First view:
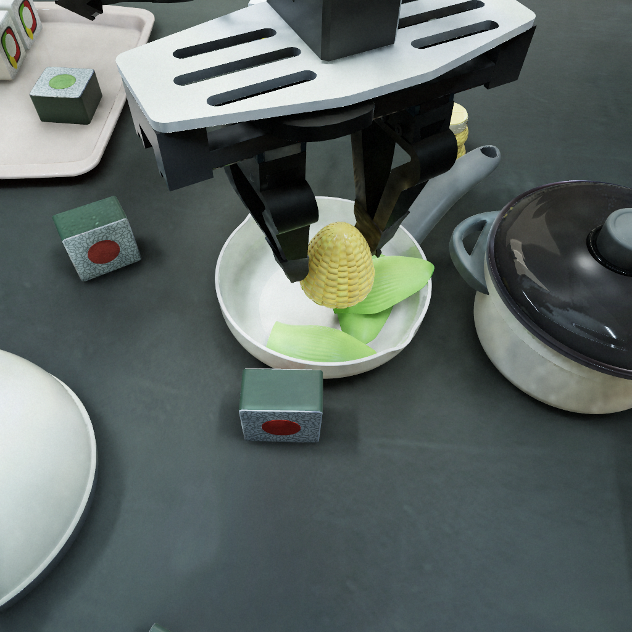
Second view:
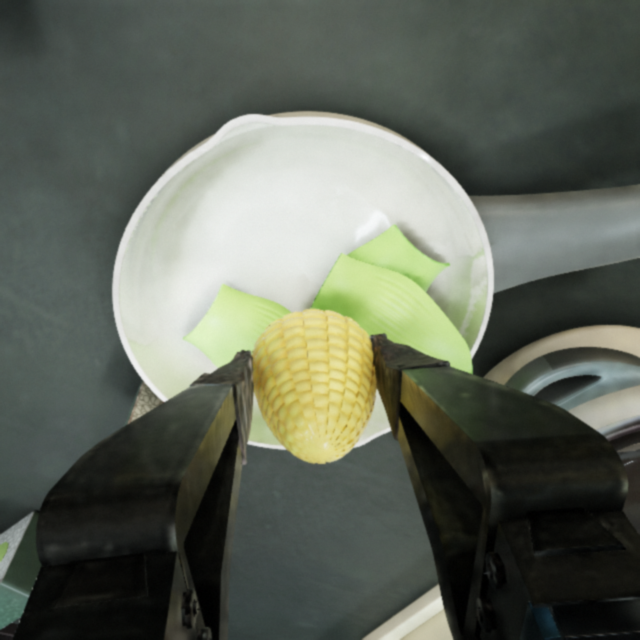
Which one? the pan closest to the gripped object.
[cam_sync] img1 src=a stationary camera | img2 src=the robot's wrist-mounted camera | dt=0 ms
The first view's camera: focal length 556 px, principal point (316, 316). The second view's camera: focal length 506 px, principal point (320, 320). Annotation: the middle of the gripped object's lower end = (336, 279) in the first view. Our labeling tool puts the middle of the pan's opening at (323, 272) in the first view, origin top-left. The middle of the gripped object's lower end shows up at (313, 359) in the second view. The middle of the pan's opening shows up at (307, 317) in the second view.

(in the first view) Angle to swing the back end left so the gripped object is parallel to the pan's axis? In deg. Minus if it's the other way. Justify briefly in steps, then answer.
Leading end at (336, 279)
30 mm back along its center line: (339, 240)
If it were straight, that would be at (339, 240)
The difference has a component of 0.0 px left
At about 2.11 px/mm, that's 0.0 / 2.11 = 0.0 mm
Its back end leans asin(0.0 / 30) = 0° that way
=> 0

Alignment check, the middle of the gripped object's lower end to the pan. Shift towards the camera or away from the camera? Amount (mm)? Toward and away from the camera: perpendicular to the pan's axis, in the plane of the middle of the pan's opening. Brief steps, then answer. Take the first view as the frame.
The first view: leading end at (336, 279), pan at (323, 272)
The second view: leading end at (313, 359), pan at (307, 317)
Let g be the gap along the axis, d the offset away from the first view's camera, and s the offset to the right in the first view
s ≈ 7.2 mm
In the first view it looks -3.0 mm out along the axis: 0.63 g + 0.78 d - 0.01 s = -3.0
In the second view it looks 13.2 mm out along the axis: 0.53 g - 0.7 d + 0.48 s = 13.2
Solving: g = 6.5 mm, d = -9.0 mm
=> Away, 9.0 mm
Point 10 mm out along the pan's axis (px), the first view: (323, 260)
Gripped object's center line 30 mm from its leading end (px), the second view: (320, 428)
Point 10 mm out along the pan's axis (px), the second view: (308, 335)
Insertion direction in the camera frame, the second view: [-0.07, -0.53, 0.84]
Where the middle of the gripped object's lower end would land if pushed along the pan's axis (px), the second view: (312, 347)
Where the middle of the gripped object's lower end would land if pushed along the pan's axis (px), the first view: (335, 287)

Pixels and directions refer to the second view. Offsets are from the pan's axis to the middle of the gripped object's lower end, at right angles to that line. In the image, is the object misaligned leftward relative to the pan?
No
